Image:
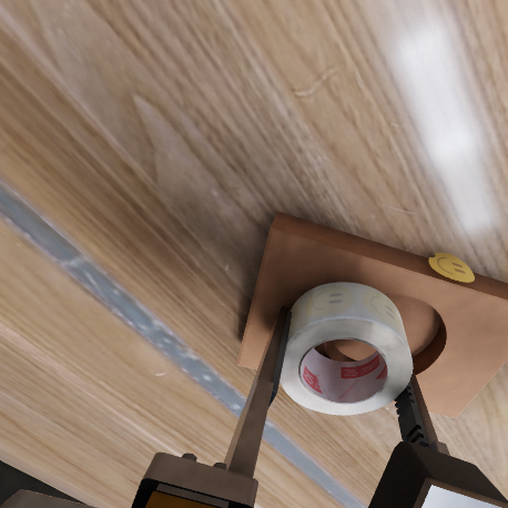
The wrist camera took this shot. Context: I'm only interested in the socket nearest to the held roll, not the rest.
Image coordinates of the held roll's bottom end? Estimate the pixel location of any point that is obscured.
(343, 330)

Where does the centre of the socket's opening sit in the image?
(384, 341)

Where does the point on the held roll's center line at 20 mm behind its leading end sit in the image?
(342, 357)

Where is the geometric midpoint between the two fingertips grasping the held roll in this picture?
(343, 341)

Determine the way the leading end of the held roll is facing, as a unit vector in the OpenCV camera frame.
[0.04, -0.50, 0.86]

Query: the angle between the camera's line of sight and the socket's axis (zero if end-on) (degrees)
45

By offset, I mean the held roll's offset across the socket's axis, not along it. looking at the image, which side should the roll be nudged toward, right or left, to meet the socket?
right

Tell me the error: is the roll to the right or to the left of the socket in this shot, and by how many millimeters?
To the left, 23.3 millimeters

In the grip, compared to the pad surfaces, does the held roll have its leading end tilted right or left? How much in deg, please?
0°

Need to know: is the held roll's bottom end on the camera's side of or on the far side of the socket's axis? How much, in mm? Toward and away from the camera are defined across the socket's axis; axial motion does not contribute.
12.5 mm to the camera's side

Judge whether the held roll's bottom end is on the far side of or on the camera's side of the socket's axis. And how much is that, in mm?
12.5 mm to the camera's side

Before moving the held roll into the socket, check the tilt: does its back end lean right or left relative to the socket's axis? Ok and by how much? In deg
0°
